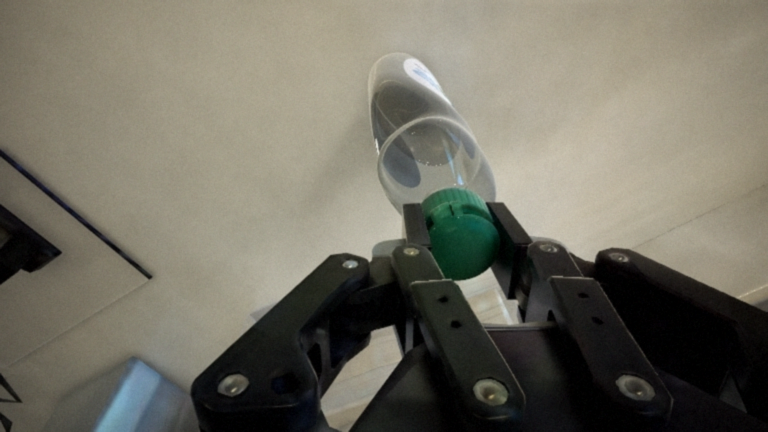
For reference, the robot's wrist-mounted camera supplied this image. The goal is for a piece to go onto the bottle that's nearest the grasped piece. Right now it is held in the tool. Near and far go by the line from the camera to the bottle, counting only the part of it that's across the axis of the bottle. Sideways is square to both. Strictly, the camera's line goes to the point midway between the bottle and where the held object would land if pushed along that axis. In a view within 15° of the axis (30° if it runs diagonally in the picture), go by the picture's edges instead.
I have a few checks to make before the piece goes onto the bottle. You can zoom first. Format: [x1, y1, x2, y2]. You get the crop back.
[360, 140, 510, 290]
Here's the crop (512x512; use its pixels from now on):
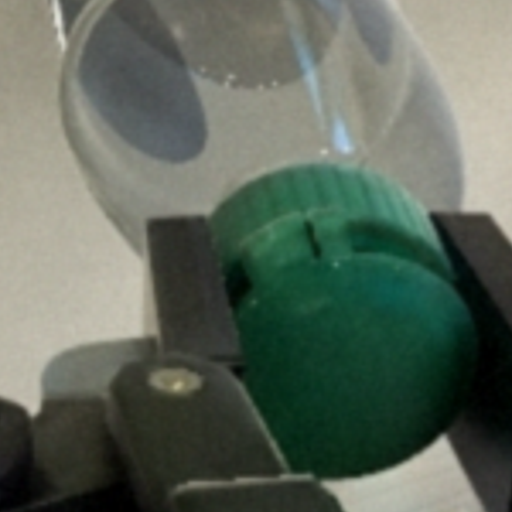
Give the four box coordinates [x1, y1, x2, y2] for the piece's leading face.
[184, 161, 438, 377]
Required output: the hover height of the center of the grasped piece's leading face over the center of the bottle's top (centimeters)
1.82 cm
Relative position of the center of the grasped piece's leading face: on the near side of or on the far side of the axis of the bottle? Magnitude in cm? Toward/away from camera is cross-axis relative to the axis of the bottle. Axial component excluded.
near side, 0.51 cm
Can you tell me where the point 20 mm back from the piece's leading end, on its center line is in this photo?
(344, 373)
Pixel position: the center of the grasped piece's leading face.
(311, 274)
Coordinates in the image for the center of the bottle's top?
(296, 235)
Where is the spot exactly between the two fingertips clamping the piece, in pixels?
(306, 292)
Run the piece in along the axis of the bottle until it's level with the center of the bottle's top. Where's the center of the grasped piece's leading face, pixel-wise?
(286, 202)
